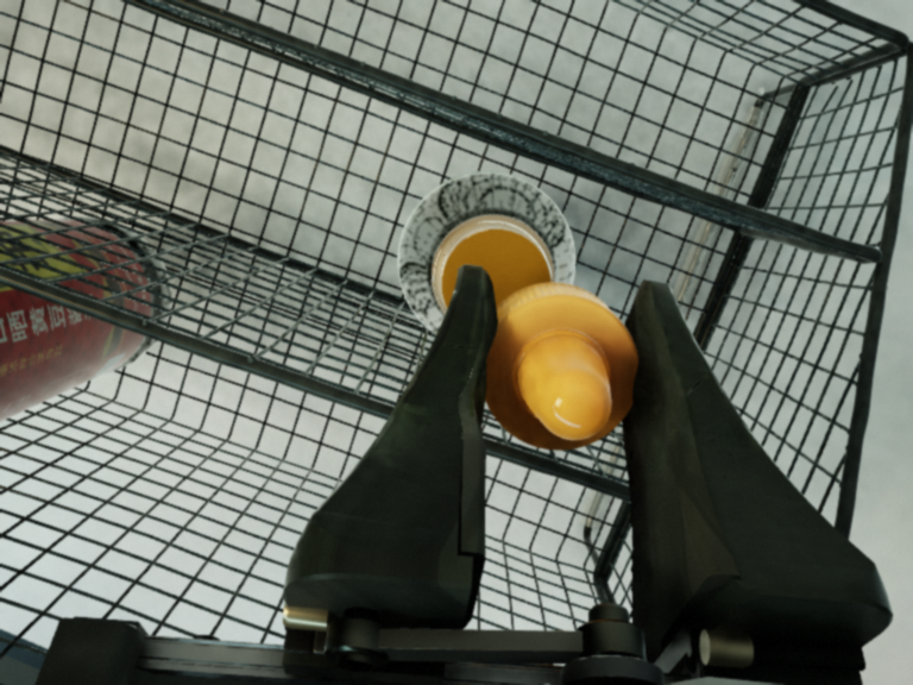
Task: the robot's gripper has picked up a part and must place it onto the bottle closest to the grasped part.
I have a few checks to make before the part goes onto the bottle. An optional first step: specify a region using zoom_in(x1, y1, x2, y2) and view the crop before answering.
zoom_in(310, 180, 710, 580)
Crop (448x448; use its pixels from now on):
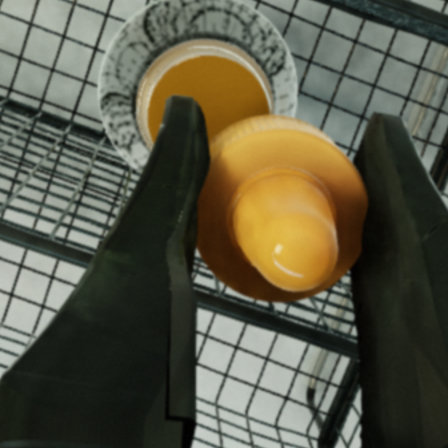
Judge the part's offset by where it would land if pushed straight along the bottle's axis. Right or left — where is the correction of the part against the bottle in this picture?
Left
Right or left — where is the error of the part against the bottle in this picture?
Right
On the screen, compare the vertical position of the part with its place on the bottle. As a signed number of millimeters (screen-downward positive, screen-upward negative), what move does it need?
-13 mm
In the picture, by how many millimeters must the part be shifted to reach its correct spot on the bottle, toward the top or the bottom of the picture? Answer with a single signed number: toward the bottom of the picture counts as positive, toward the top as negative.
-13 mm
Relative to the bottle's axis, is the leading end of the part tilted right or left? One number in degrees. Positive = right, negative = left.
1
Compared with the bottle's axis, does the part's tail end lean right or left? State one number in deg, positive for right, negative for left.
-1
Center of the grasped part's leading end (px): [270, 196]
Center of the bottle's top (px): [208, 117]
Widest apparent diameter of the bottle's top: 123 px
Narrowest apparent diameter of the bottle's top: 120 px
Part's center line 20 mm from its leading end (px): [281, 219]
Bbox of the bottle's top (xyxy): [148, 56, 269, 176]
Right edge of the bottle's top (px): [270, 117]
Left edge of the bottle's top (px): [146, 117]
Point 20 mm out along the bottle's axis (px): [213, 127]
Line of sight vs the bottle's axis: 6 degrees
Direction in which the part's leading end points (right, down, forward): [0.03, -0.17, 0.99]
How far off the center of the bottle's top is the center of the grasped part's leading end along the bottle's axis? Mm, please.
Can't tell exactly from nearly end-on: roughly 6 to 26 mm. A look from the side would settle it.
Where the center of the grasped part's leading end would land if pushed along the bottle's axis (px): [259, 178]
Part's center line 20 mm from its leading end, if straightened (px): [283, 219]
